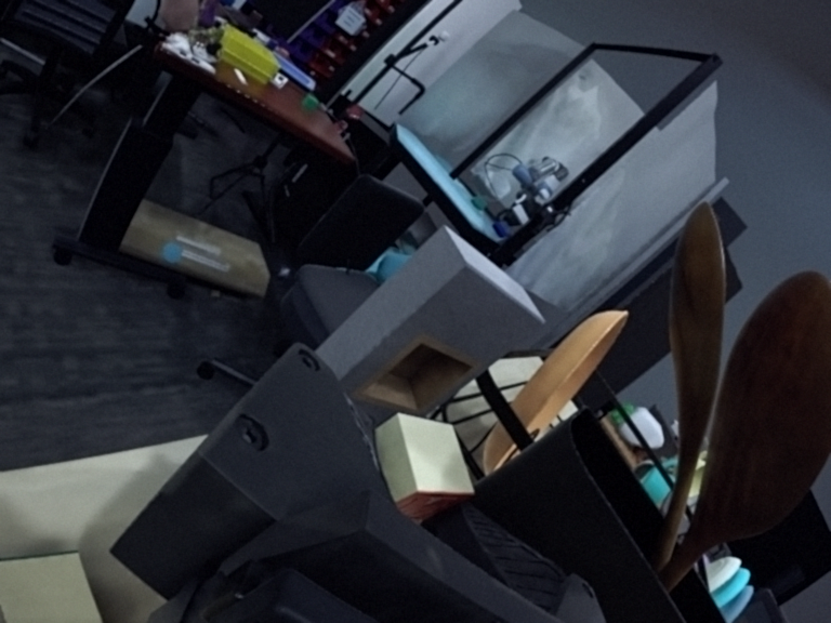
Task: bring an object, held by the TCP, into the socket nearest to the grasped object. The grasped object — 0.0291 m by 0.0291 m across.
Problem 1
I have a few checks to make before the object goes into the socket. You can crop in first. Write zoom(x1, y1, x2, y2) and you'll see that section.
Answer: zoom(260, 220, 590, 550)
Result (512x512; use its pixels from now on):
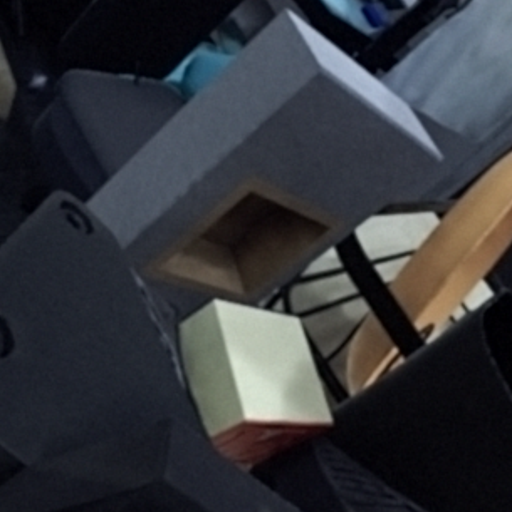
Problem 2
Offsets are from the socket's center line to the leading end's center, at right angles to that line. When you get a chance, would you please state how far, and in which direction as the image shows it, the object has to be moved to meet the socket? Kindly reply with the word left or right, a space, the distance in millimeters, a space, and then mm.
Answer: right 14.0 mm
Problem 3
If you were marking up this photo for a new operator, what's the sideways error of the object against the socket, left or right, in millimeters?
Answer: Left, 14.0 mm
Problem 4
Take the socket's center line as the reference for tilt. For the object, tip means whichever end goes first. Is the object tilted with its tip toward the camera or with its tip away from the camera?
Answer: It's tilted 2° with its tip toward the camera.
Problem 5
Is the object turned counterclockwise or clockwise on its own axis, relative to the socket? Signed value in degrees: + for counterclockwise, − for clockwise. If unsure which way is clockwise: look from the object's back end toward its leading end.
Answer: 3
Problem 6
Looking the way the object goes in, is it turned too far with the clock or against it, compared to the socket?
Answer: Against it
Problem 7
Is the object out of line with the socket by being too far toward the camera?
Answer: No
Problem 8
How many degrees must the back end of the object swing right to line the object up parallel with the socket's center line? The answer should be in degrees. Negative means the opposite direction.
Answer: 3
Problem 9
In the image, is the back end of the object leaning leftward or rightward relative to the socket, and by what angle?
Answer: Leftward, 3°
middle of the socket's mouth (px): (247, 248)
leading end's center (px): (218, 333)
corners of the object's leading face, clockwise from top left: (136, 350), (213, 295), (298, 315), (221, 364)
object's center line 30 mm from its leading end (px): (248, 447)
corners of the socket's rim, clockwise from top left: (158, 269), (250, 190), (332, 227), (245, 295)
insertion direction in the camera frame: [-0.29, -0.69, 0.66]
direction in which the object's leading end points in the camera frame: [-0.24, -0.73, 0.64]
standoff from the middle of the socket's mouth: 17.7 mm
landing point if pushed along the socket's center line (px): (199, 276)
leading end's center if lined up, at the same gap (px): (269, 306)
